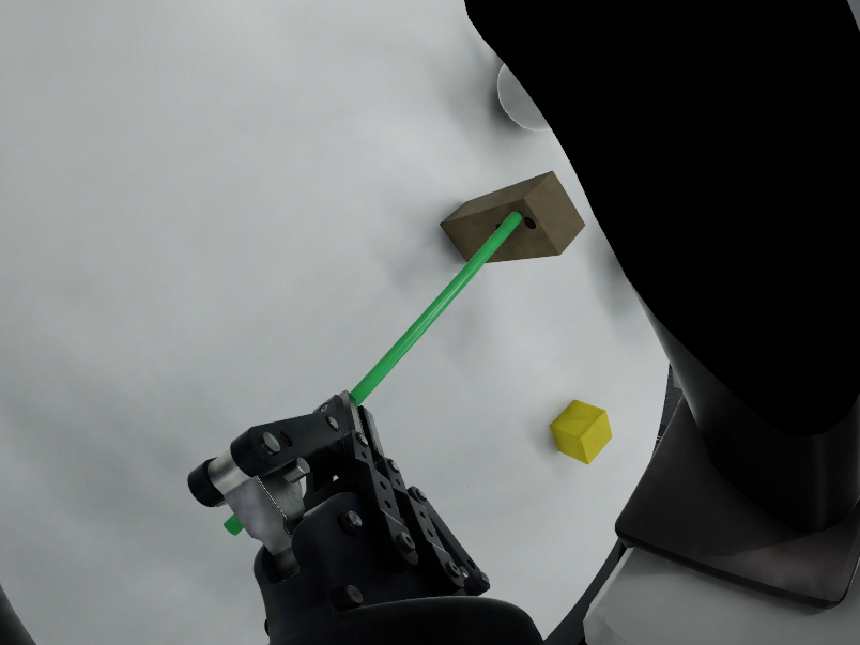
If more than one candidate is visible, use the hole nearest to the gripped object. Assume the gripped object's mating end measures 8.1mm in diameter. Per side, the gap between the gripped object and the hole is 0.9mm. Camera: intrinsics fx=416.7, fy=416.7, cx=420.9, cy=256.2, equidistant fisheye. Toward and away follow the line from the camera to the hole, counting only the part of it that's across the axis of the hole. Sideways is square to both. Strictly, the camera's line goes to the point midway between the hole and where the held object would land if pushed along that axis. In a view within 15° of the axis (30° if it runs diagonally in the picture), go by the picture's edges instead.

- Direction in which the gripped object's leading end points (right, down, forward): [0.63, -0.64, 0.44]
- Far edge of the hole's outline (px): (526, 226)

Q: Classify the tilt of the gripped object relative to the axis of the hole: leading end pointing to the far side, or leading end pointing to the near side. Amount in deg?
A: Far side, 4°
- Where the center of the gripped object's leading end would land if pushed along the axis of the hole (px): (519, 213)
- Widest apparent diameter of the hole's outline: 15 px
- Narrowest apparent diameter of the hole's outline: 9 px

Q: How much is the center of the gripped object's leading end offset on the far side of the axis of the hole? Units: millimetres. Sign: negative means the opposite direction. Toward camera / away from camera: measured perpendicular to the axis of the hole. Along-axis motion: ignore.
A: 0.3

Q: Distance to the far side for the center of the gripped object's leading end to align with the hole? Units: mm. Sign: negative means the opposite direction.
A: -0.3
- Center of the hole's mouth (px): (529, 223)
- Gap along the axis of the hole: 3.4 mm
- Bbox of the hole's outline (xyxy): [523, 216, 535, 229]
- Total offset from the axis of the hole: 9.1 mm
